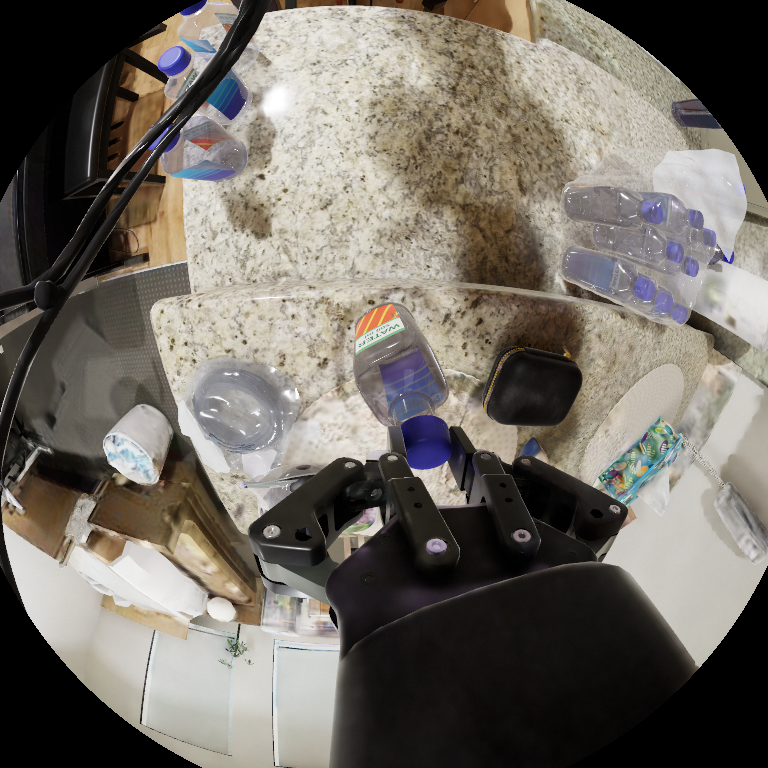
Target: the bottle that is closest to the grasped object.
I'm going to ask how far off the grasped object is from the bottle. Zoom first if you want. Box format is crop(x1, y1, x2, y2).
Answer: crop(380, 380, 480, 480)
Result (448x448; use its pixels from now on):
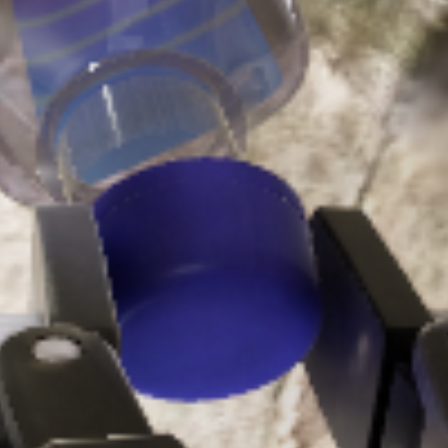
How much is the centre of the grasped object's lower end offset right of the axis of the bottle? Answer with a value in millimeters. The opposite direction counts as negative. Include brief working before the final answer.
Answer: Leading end at (192, 235), bottle at (161, 206)
Gap along the axis ≈ 7.7 mm
Pushed straight on, it lands at (180, 199)
Its miss has a component of 20.2 px right
Scale that way ≈ 7.29 px/mm
Offset = 20.2 / 7.29 = 2.8 mm
=> 2.8
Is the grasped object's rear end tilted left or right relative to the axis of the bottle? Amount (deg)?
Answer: Left, 8°
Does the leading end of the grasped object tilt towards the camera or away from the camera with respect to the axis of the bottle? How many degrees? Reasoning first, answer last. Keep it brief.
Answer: If it were straight, the grasped object would be seen about 43° from end-on
It's seen about 49° from end-on
Its rear end leans 49 - 43 = 6° away from the camera, so its leading end points towards the camera
=> Towards, 6°
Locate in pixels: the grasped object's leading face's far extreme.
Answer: (214, 303)
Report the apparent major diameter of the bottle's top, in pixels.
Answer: 185 px
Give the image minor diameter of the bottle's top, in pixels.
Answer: 138 px
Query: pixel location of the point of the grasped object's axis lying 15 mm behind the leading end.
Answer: (204, 325)
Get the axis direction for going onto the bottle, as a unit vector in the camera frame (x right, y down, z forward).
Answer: [-0.11, -0.52, 0.85]
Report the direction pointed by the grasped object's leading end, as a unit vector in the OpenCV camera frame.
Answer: [-0.01, -0.63, 0.77]
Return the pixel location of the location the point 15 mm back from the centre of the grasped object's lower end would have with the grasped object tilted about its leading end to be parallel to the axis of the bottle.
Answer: (217, 313)
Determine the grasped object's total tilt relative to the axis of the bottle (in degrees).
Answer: 10°
